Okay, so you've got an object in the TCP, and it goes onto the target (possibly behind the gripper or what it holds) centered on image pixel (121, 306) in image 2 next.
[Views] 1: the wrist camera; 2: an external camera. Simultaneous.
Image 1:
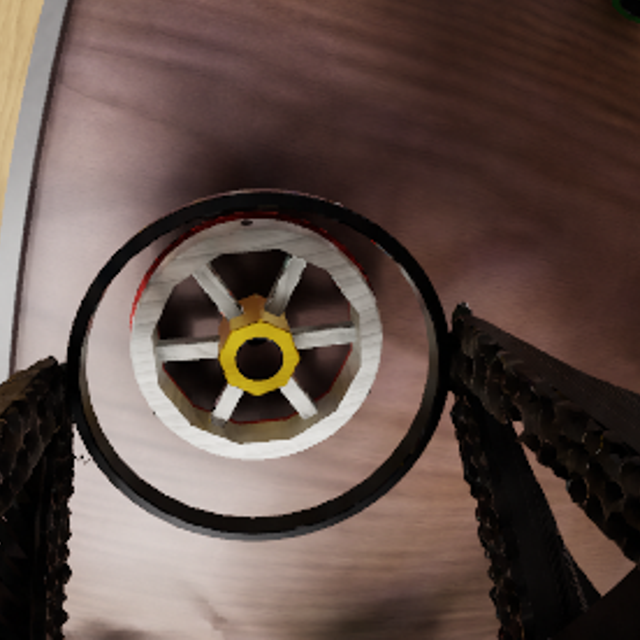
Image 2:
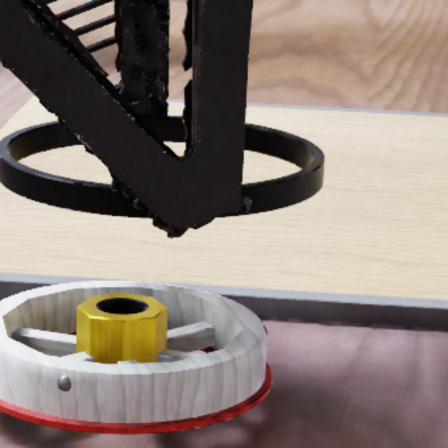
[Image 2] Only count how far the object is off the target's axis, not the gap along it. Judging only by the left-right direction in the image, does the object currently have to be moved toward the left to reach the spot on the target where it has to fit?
Yes
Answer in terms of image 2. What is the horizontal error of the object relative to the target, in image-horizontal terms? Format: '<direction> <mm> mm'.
right 8 mm
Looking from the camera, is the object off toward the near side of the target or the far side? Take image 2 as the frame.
Far side
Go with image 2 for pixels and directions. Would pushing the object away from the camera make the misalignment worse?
Yes
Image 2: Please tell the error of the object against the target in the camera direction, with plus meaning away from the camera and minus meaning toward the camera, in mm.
+2 mm
